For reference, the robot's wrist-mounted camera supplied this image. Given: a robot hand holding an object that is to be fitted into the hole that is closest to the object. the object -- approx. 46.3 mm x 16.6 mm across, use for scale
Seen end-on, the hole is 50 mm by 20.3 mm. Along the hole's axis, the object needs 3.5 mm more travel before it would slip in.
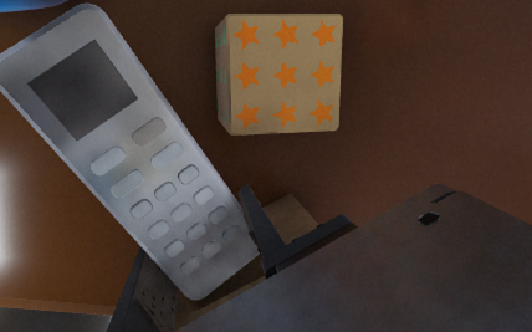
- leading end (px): [228, 269]
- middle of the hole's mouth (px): [231, 279]
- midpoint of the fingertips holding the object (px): [207, 236]
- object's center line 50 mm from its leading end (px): [173, 199]
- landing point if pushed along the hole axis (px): [231, 274]
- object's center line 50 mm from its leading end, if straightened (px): [182, 185]

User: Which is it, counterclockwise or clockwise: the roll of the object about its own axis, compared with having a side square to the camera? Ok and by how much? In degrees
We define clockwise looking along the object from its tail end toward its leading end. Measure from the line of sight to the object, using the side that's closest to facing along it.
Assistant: clockwise, 4 degrees

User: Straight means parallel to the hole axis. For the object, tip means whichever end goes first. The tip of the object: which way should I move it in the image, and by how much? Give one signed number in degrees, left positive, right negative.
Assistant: 7°

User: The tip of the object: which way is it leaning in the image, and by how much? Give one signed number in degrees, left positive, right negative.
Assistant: -7°

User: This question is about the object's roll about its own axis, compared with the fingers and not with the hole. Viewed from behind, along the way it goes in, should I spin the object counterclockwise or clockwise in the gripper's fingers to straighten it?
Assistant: clockwise

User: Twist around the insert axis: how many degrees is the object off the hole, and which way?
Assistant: 9°, counterclockwise

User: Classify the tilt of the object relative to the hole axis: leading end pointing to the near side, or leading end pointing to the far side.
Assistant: far side

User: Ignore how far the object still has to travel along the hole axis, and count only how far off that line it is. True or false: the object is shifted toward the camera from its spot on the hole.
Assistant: False

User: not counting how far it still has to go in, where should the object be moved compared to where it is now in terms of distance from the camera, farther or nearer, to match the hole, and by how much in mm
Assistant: nearer, 4.2 mm
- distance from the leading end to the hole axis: 4.3 mm
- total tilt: 13 degrees
